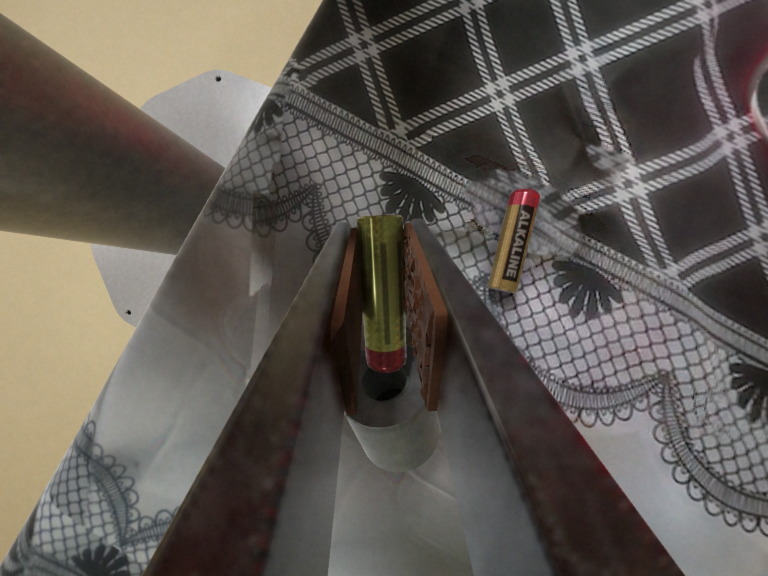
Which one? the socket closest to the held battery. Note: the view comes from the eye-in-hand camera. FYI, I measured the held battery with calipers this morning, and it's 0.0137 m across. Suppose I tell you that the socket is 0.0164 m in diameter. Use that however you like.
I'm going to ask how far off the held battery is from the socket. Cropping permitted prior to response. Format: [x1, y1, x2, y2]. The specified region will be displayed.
[280, 160, 520, 400]
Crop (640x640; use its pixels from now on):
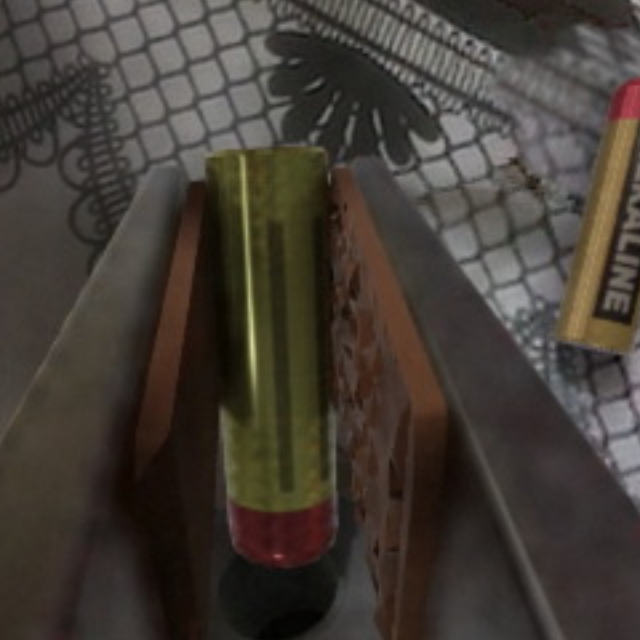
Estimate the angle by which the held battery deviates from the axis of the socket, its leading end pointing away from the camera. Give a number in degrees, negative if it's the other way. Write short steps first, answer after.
If it were straight, the held battery would be seen about 39° from end-on
It's seen about 59° from end-on
Its tail end leans 59 - 39 = 20° away from the camera, so its leading end points towards the camera
=> -20
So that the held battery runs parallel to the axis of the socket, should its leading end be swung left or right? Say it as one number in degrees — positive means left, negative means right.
-13
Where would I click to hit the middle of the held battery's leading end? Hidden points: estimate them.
(284, 551)
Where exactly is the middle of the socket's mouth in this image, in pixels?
(277, 585)
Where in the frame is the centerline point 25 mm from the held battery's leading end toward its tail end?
(275, 365)
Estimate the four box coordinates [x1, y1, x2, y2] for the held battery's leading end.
[238, 528, 330, 577]
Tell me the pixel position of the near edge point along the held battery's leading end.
(296, 576)
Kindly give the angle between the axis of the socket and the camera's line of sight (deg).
37
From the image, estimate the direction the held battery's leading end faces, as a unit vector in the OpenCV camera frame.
[0.04, 0.97, 0.25]
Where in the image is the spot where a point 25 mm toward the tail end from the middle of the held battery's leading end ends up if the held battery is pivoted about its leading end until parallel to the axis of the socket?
(241, 407)
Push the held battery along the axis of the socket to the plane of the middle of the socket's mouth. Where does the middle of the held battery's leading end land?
(293, 582)
